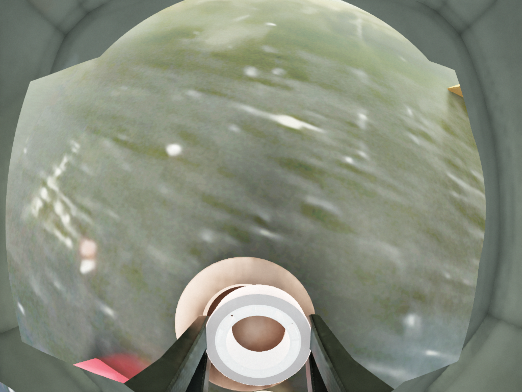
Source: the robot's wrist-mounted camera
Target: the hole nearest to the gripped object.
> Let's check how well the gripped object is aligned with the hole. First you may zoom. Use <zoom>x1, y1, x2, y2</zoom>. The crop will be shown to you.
<zoom>140, 182, 350, 392</zoom>
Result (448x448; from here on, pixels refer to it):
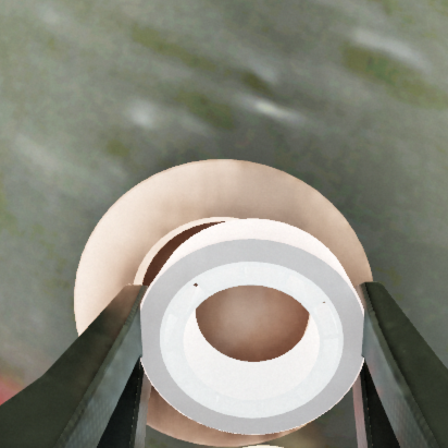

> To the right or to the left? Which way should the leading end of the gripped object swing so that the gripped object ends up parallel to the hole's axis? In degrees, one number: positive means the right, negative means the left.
-0.9

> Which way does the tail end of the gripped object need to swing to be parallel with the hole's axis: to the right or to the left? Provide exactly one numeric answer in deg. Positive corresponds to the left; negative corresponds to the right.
-0.9

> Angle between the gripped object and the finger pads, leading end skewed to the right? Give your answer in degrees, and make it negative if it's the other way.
0.4

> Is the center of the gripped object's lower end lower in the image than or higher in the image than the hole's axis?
Lower

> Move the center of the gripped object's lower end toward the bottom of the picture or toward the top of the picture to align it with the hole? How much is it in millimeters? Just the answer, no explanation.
1 mm up

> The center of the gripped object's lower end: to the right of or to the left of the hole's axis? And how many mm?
8 mm right

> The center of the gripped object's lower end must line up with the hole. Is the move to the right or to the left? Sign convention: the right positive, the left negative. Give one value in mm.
-8

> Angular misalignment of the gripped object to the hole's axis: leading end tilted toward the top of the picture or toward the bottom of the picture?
Up

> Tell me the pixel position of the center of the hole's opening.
(221, 305)

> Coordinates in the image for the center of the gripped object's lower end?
(253, 312)

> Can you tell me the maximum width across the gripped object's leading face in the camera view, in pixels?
199

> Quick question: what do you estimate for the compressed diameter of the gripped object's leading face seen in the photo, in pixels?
176

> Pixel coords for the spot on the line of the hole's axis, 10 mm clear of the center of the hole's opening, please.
(219, 308)

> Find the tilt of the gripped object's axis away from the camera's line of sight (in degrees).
22.1

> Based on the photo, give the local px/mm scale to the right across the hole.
4.1

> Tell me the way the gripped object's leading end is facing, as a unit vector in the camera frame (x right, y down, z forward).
[0.01, 0.18, 0.98]

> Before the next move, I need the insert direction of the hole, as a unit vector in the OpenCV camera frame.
[-0.01, 0.47, 0.88]

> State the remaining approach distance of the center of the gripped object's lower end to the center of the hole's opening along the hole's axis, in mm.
Unclear from nearly end-on: roughly 11 to 25 mm. A look from the side would help.

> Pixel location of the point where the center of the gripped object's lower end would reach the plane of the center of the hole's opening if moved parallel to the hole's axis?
(253, 308)

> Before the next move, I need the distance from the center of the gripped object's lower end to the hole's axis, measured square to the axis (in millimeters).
8
